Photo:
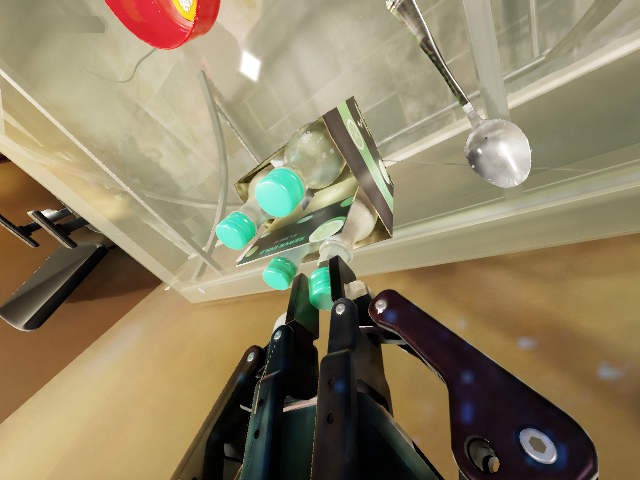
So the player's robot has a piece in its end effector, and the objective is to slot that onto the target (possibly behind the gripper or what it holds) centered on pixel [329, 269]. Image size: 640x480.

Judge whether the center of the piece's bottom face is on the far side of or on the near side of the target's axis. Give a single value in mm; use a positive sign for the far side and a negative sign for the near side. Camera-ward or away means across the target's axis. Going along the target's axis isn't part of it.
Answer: 3
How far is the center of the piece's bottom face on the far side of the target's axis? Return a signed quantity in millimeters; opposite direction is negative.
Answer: 3
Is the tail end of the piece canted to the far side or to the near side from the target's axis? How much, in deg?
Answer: 6 deg to the near side
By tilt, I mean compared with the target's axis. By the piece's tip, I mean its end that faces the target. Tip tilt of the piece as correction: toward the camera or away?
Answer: As correction, the tip should be tilted 6° toward the camera.
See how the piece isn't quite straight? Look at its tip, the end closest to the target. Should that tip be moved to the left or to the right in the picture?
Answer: Right
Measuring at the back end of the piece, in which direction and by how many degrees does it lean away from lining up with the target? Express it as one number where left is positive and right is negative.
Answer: -22°
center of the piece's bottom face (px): (326, 279)
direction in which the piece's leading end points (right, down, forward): [-0.07, -0.64, 0.76]
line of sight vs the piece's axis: 51 deg
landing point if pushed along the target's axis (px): (329, 271)
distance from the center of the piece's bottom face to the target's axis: 3 mm
